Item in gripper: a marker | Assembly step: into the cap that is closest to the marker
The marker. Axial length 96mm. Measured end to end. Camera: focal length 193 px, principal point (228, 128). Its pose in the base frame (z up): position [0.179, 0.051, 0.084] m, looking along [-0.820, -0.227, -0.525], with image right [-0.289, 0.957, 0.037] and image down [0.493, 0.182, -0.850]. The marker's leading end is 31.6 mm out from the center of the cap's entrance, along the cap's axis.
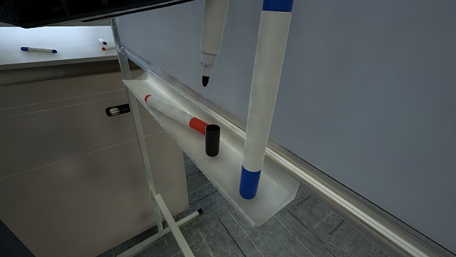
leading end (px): (204, 86)
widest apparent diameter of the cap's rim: 13 px
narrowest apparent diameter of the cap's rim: 7 px
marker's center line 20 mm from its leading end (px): (209, 51)
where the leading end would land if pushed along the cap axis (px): (205, 131)

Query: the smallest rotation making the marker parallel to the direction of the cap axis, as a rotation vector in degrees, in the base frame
[9, 3, 0]

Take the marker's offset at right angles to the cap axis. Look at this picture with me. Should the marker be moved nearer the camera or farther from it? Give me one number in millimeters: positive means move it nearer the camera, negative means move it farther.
-4.4 mm

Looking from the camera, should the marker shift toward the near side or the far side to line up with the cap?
Far side

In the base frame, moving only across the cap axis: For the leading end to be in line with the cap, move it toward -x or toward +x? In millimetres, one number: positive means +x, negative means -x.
-5.9

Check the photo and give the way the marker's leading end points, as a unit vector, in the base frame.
[0.05, -0.16, -0.99]

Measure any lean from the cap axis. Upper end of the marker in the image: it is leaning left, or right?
right

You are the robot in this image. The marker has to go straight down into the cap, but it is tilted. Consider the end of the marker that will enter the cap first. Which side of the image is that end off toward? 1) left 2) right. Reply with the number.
1

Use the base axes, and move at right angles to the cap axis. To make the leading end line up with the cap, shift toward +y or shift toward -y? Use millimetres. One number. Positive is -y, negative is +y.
-3.0
